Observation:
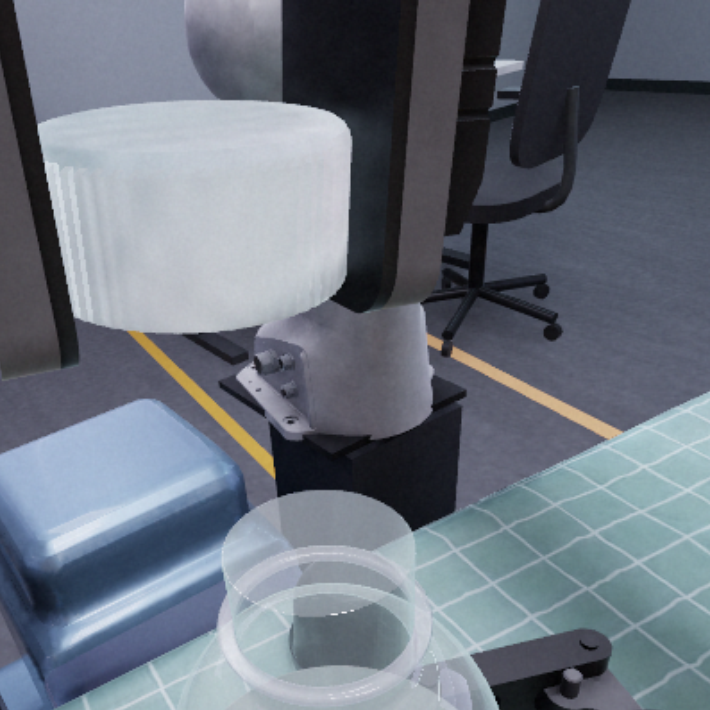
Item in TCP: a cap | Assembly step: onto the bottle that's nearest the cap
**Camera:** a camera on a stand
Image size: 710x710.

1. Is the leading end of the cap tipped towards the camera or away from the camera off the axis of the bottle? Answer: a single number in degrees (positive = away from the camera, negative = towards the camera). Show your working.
Leading end at [195, 274]
10 mm back along its center line: [188, 168]
If it were straight, that would be at [178, 169]
The difference has a component of 0.0 px away from the camera
At about 2.37 px/mm, that's 0.0 / 2.37 = 0.0 mm
Its back end leans asin(0.0 / 10) = 0° that way
Answer: 0
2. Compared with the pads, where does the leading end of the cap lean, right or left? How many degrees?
Right, 1°
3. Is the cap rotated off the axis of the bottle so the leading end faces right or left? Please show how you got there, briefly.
Leading end at [195, 274]
10 mm back along its center line: [188, 168]
If it were straight, that would be at [178, 169]
The difference has a component of 10.4 px right
At about 10.64 px/mm, that's 10.4 / 10.64 = 1.0 mm
Its back end leans asin(1.0 / 10) = 6° that way, so its leading end points left
Answer: Left
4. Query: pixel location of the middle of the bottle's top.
[316, 545]
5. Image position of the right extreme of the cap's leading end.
[344, 268]
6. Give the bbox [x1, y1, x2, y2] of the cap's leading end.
[44, 231, 345, 335]
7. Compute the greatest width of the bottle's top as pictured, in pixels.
196 px
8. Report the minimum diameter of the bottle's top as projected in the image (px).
126 px
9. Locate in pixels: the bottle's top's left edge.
[219, 557]
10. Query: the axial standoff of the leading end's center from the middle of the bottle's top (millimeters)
38.4 mm
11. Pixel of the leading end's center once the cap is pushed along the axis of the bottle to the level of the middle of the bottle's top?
[242, 557]
